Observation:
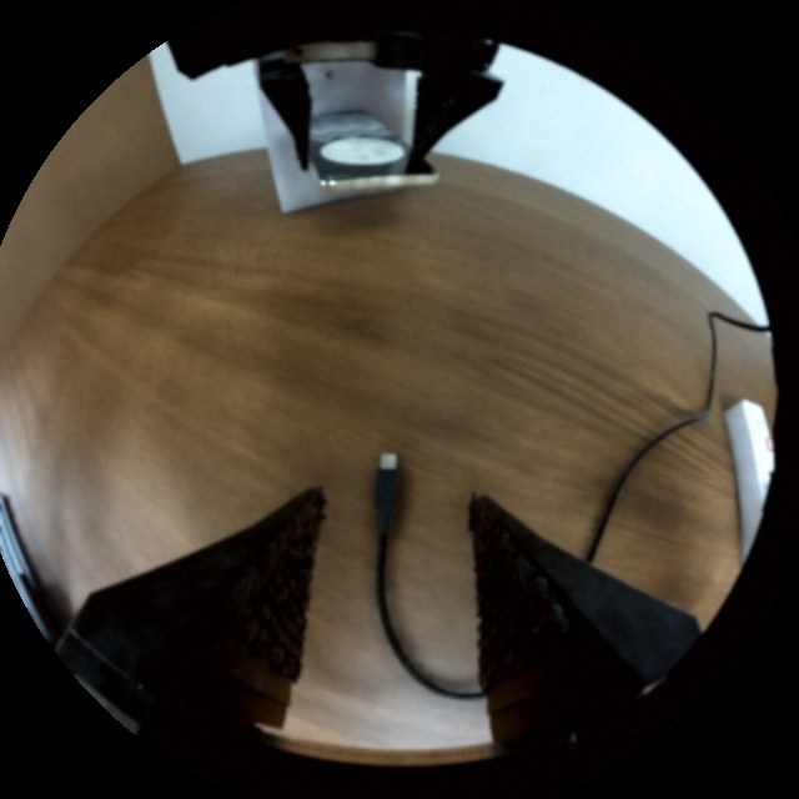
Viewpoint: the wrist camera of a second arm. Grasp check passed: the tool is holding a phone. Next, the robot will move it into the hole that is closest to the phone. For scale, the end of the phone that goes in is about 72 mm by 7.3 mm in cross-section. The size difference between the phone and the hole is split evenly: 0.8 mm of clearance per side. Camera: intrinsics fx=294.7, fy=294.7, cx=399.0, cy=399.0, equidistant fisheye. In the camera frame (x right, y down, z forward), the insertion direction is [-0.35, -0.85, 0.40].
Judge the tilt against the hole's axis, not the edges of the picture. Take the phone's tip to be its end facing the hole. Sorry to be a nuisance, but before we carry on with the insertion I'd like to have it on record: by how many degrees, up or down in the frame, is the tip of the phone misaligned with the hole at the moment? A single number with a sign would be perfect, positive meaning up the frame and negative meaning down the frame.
+6.1°

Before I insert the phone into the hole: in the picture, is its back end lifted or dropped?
Dropped

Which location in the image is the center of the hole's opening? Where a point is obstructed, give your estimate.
(332, 117)

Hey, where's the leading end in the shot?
(331, 117)

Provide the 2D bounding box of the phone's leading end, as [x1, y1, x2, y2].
[297, 112, 364, 125]

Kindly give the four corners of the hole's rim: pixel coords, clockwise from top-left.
(294, 120), (369, 109), (369, 117), (295, 128)

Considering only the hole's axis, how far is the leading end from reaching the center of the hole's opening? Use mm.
Can't tell exactly from nearly end-on: about 0 to 13 mm. A look from the side would help.

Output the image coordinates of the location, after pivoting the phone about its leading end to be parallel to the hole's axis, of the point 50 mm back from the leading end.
(341, 123)

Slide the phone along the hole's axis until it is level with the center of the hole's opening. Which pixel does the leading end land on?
(331, 117)
